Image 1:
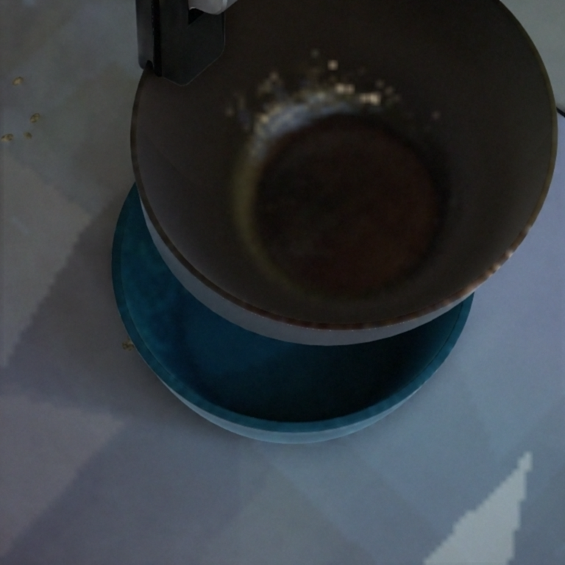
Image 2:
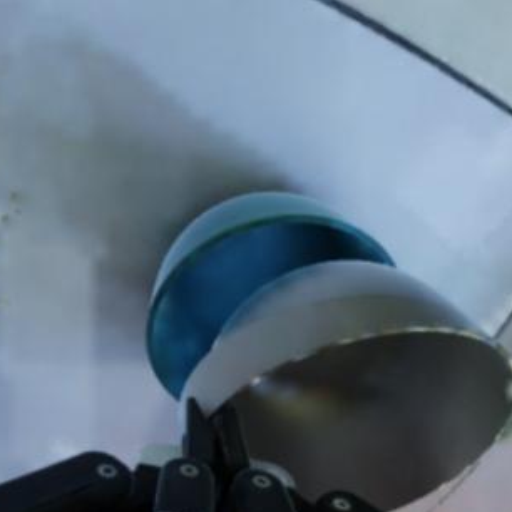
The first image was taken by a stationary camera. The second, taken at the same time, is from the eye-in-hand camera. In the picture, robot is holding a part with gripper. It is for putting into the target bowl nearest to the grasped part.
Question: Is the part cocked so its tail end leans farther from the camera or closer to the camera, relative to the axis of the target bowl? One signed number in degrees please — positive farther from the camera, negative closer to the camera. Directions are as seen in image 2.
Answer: 4
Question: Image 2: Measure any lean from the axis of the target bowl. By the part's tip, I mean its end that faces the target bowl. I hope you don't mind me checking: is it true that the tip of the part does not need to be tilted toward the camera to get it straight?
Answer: Yes
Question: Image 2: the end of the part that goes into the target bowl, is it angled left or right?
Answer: right
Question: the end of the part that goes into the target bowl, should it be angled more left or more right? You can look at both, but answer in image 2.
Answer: left
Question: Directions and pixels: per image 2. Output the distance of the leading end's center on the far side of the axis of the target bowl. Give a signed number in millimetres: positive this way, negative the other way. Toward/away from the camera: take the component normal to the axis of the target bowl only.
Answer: -8
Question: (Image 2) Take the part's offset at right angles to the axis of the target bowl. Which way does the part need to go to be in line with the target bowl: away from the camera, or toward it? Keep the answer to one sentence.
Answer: It needs to go away from the camera.
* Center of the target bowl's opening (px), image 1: [294, 255]
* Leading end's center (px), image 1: [344, 208]
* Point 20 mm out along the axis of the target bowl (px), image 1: [294, 228]
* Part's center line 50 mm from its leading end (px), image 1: [342, 141]
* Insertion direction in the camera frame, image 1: [0.00, 0.39, 0.92]
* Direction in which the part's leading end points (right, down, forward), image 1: [0.06, 0.32, 0.95]
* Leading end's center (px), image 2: [320, 329]
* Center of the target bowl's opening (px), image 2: [281, 335]
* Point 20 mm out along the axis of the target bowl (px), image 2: [291, 366]
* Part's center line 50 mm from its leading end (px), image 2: [354, 427]
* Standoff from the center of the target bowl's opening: 15 mm
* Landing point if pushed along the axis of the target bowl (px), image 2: [310, 308]
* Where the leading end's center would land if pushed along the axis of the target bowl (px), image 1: [342, 228]
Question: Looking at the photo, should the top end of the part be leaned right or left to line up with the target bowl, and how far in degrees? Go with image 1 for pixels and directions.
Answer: Right, 3°
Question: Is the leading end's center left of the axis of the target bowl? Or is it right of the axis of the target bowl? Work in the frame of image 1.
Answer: Right
